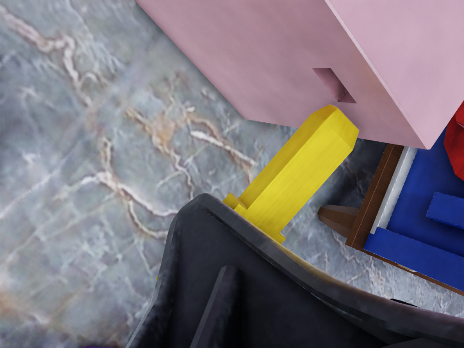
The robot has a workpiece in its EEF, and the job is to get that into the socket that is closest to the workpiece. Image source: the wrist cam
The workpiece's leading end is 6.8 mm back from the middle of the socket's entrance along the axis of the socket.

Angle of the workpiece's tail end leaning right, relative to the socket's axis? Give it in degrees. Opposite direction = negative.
-5
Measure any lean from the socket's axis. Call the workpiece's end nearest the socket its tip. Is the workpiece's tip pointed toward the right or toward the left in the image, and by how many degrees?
Toward the right, 5°
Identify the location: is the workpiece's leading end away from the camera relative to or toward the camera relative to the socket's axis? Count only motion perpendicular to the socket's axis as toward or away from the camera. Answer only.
toward
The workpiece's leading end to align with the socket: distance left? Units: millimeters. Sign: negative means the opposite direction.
+7.2
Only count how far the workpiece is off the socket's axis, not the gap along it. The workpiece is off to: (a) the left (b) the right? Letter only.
b
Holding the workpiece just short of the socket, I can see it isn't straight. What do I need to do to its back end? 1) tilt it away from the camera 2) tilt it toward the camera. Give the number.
2
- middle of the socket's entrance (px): x=334, y=85
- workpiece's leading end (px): x=345, y=117
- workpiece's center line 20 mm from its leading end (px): x=294, y=175
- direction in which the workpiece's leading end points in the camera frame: [0.65, -0.75, -0.08]
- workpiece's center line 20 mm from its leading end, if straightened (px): x=301, y=177
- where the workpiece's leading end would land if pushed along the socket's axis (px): x=359, y=97
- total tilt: 16°
